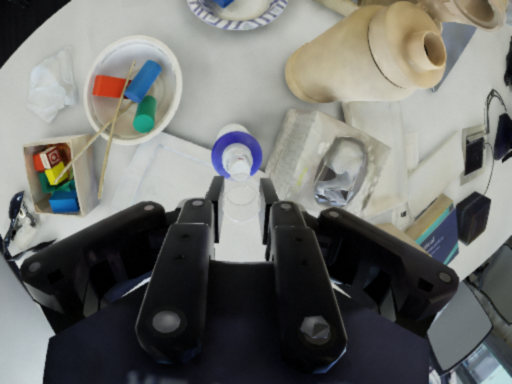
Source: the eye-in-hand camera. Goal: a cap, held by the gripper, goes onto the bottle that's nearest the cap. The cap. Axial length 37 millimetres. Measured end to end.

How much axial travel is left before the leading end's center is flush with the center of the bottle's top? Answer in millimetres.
Hard to tell from this far: probably 16 to 34 mm. A closer look would help.

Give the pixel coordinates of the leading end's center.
[240, 189]

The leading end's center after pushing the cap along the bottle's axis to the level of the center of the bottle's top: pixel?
[239, 180]

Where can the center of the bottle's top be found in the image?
[239, 170]

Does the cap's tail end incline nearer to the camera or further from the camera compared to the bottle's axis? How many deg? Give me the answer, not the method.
Nearer, 8 degrees

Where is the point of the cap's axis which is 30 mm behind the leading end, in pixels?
[241, 200]

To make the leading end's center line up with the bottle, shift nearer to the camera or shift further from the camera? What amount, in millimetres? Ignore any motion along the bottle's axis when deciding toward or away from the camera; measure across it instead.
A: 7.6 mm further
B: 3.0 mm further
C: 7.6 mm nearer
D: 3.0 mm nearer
C

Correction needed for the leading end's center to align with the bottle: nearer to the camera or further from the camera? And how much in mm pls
Nearer, 7.6 mm

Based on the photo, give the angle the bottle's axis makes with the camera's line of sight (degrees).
15 degrees

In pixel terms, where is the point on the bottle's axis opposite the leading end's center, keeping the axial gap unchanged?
[241, 178]

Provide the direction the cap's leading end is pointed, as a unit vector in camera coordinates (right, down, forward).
[-0.07, -0.22, 0.97]

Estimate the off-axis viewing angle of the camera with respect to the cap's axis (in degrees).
12 degrees

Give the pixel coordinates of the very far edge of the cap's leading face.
[243, 205]
